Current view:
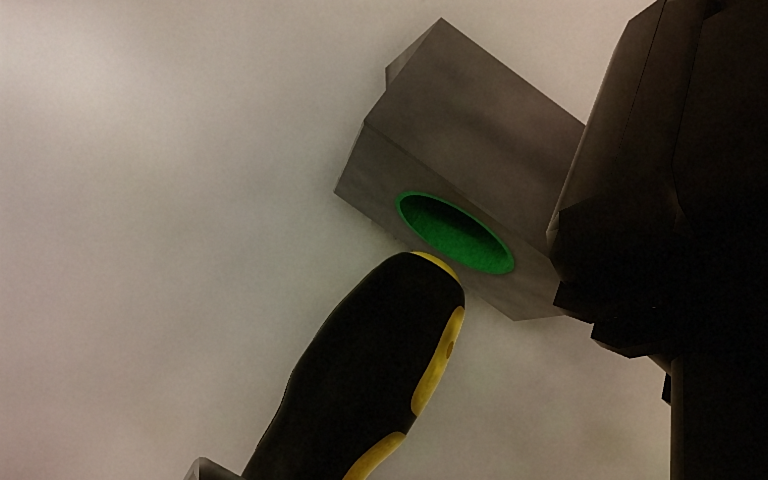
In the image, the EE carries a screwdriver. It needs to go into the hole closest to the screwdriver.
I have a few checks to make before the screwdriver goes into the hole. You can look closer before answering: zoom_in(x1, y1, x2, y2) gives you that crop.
zoom_in(240, 100, 620, 480)
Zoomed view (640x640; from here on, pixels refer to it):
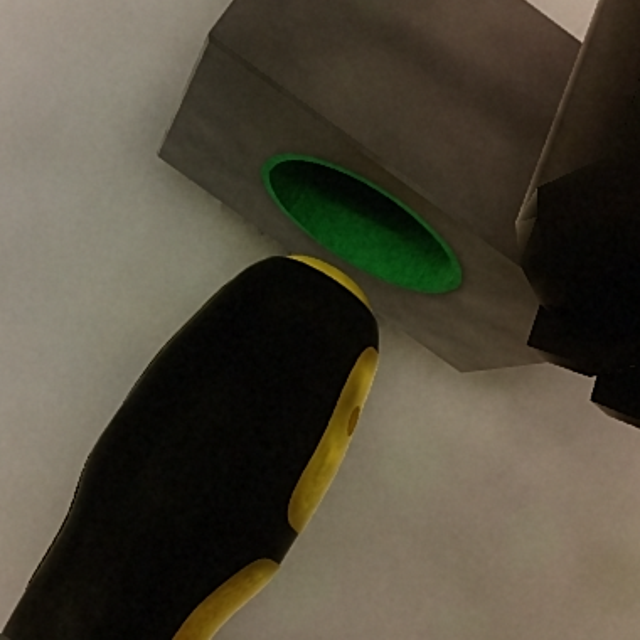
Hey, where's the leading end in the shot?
(335, 273)
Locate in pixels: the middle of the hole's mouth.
(357, 226)
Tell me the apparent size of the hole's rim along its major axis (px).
211 px
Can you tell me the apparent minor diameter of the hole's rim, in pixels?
74 px
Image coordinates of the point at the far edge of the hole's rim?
(339, 255)
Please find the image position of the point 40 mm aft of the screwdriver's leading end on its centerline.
(154, 552)
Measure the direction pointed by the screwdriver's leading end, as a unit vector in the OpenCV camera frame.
[0.55, -0.79, 0.27]
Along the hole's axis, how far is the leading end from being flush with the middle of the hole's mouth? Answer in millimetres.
7.9 mm
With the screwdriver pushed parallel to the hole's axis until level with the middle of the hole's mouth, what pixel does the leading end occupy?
(367, 224)
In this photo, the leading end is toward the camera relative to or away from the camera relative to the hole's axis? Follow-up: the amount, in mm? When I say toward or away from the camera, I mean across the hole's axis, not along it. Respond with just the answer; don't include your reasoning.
toward, 2.5 mm
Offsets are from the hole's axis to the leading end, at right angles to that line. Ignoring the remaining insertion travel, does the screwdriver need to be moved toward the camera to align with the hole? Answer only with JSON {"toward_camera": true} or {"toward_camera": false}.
{"toward_camera": false}
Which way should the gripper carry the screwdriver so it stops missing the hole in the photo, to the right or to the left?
It should carry it to the left.
